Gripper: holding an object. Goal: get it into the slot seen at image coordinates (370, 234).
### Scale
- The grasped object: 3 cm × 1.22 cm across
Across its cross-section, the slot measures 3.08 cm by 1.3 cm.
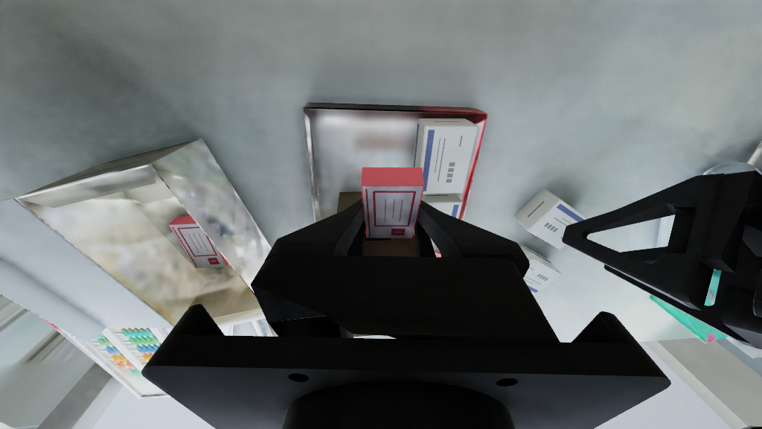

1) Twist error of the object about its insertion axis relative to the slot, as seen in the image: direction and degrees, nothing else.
clockwise 5°
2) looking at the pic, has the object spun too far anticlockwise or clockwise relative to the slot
clockwise
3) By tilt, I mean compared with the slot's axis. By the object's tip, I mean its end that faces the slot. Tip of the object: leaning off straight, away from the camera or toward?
Away
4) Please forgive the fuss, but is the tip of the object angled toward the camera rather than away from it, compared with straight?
No
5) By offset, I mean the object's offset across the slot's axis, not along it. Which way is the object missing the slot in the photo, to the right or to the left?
It's missing it to the right.
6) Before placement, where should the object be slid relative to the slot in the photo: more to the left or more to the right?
It should be slid more to the left.
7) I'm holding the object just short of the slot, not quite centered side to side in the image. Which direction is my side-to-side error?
Rightward.
